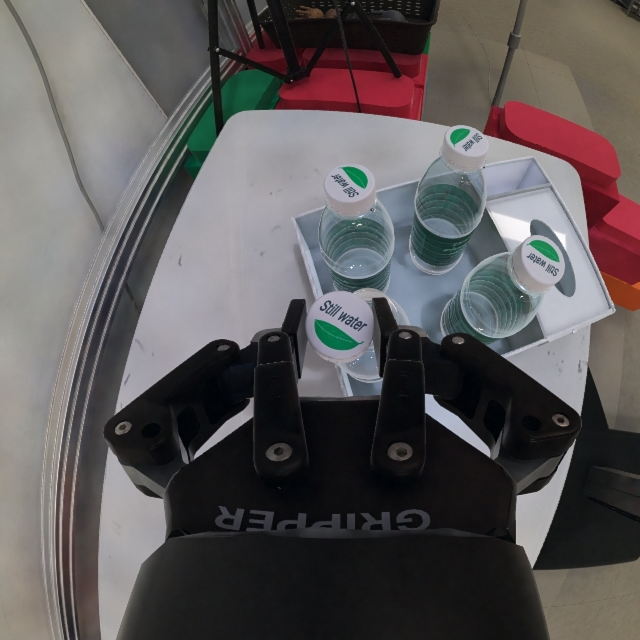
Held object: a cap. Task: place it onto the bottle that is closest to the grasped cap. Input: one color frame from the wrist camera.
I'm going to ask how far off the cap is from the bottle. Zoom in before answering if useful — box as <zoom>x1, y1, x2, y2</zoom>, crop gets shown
<zoom>250, 270, 400, 420</zoom>
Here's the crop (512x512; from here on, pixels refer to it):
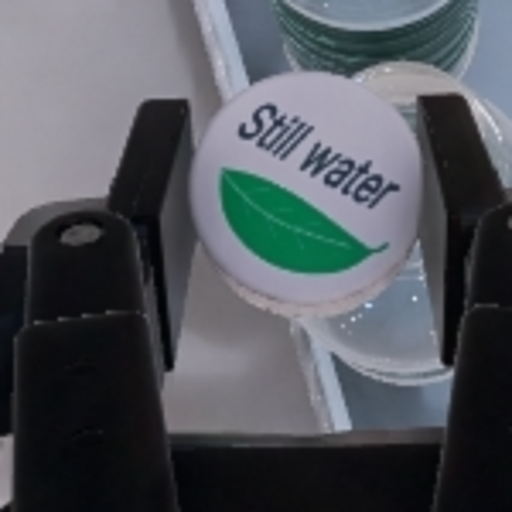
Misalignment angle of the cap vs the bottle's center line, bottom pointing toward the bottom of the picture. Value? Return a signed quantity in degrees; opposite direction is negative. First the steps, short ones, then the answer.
Bottom at [308, 205]
10 mm back along its center line: [307, 191]
If it were straight, that would be at [301, 190]
The difference has a component of 1.6 px toward the bottom of the picture
At about 7.21 px/mm, that's 1.6 / 7.21 = 0.2 mm
Its rear end leans asin(0.2 / 10) = 1° that way, so its bottom points toward the top of the picture
=> -1
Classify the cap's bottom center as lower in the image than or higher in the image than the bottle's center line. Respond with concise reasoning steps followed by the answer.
Bottom at [308, 205], bottle at [401, 139]
Gap along the axis ≈ 6.1 mm
Pushed straight on, it lands at [312, 213]
Its miss has a component of 70.5 px toward the bottom of the picture
Scale that way ≈ 6.48 px/mm
Offset = 70.5 / 6.48 = 10.9 mm
=> Lower
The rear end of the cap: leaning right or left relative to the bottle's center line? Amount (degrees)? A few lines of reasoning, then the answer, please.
Bottom at [308, 205]
10 mm back along its center line: [307, 191]
If it were straight, that would be at [301, 190]
The difference has a component of 6.6 px right
At about 7.34 px/mm, that's 6.6 / 7.34 = 0.9 mm
Its rear end leans asin(0.9 / 10) = 5° that way, so its bottom points left
=> 5° right
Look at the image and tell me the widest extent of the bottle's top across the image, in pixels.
169
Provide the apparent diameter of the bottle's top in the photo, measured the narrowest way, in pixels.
162
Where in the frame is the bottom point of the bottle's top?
[404, 223]
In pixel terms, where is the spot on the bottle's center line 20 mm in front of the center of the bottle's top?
[398, 101]
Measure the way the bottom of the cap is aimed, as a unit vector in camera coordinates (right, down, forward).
[0.07, 0.21, 0.98]
